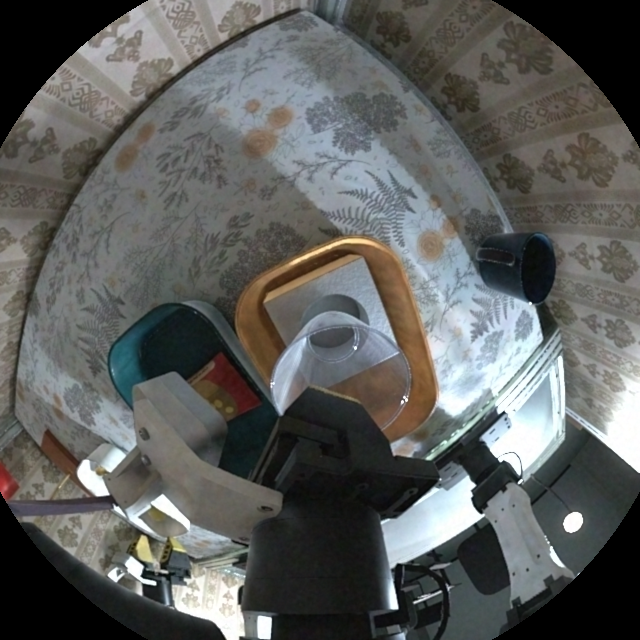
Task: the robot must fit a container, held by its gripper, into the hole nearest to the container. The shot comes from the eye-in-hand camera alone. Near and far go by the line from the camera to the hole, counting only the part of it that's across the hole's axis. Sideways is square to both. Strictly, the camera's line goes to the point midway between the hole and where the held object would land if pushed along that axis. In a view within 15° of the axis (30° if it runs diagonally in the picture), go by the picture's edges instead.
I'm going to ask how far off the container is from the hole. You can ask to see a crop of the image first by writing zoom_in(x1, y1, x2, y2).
zoom_in(270, 230, 440, 400)
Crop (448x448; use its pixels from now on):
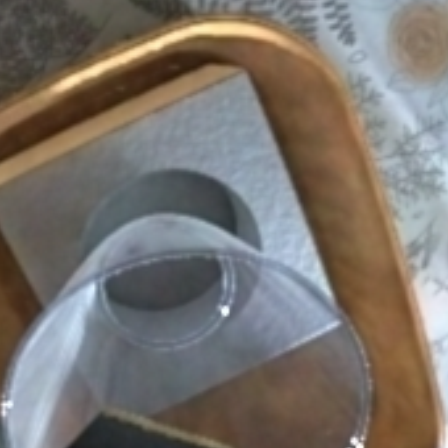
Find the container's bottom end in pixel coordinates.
(164, 284)
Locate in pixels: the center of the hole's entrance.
(172, 261)
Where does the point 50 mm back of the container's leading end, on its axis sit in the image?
(175, 342)
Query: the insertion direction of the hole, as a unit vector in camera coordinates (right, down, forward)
[-0.11, -0.28, 0.95]
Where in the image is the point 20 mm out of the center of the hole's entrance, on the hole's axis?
(182, 281)
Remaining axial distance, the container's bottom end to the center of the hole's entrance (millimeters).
Unclear at this size: about 0 to 25 mm. A closer look would settle it.
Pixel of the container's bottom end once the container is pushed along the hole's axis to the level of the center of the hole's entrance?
(162, 279)
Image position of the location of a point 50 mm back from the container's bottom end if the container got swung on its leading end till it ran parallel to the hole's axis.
(192, 344)
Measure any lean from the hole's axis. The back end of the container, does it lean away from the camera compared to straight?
No
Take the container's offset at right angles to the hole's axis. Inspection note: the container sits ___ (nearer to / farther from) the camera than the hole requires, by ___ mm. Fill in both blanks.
Farther from, 4.4 mm
